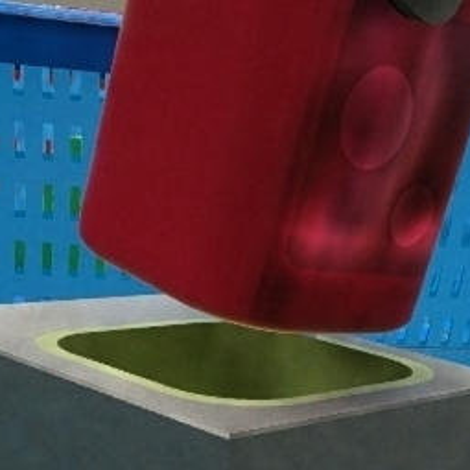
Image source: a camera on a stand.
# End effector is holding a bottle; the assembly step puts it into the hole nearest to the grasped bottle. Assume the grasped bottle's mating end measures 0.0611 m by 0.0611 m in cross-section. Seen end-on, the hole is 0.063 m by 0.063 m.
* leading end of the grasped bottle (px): [243, 290]
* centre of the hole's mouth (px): [236, 355]
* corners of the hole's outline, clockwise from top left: [26, 337], [241, 318], [443, 373], [229, 407]
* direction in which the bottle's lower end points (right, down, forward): [-0.27, 0.91, 0.32]
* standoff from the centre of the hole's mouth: 0.0133 m
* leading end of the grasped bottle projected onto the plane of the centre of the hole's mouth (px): [238, 350]
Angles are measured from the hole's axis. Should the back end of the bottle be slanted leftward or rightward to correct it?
It should be slanted leftward.
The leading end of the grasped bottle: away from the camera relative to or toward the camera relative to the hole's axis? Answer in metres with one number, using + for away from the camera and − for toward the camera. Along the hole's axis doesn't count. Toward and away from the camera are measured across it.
0.0050
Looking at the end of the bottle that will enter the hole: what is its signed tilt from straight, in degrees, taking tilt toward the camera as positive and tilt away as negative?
-4°
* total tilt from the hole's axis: 11 deg
